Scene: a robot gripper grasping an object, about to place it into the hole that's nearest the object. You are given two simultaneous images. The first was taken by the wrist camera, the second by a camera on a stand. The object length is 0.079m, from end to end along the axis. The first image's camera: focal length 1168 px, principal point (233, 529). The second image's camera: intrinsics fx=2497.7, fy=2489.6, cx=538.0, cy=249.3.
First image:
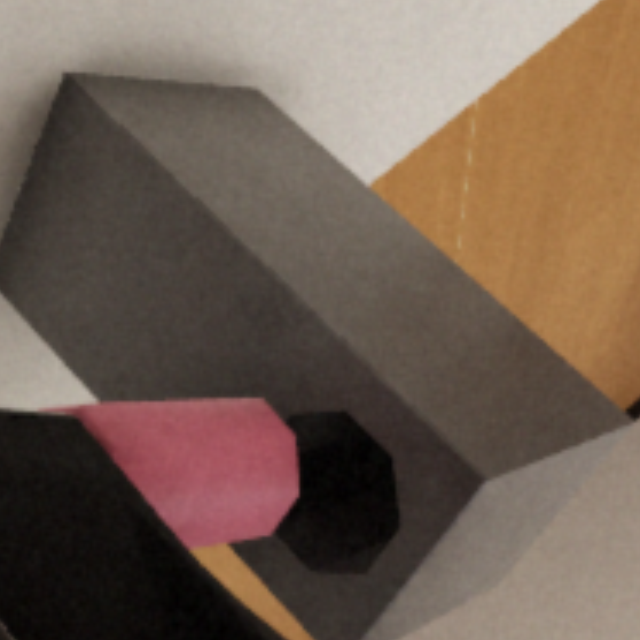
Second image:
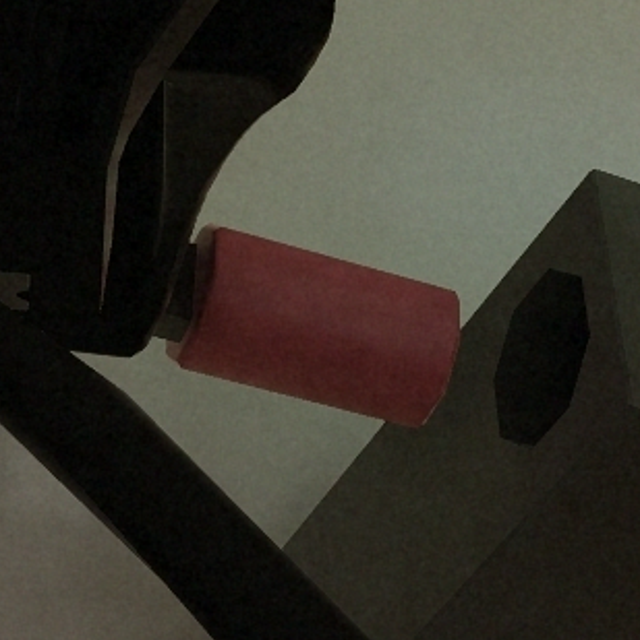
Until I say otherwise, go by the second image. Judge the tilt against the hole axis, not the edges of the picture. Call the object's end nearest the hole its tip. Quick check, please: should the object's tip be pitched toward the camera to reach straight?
No

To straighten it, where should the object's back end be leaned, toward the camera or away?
It should be leaned toward the camera.

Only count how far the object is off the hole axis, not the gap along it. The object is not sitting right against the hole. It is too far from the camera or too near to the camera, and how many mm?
Too far from the camera, by 6 mm.

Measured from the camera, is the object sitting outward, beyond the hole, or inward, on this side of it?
Outward

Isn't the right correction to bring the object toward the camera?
Yes

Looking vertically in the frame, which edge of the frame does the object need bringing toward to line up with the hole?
The top edge
